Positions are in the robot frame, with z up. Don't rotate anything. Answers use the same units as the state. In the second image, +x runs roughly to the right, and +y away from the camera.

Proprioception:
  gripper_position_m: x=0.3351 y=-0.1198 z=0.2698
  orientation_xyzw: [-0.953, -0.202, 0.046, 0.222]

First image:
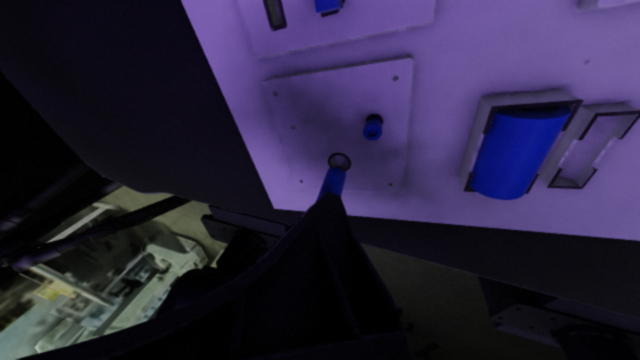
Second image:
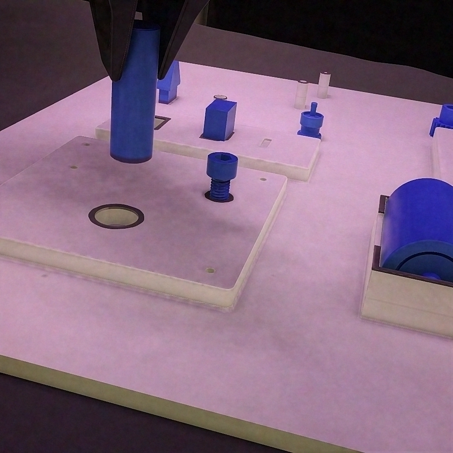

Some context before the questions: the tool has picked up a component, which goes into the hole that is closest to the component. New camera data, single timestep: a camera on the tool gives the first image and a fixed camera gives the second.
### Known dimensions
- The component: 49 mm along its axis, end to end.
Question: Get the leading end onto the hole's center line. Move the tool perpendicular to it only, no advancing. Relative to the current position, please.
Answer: x=-0.0048 y=-0.0034 z=0.0000
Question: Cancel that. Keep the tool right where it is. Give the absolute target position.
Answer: x=0.3351 y=-0.1198 z=0.2698
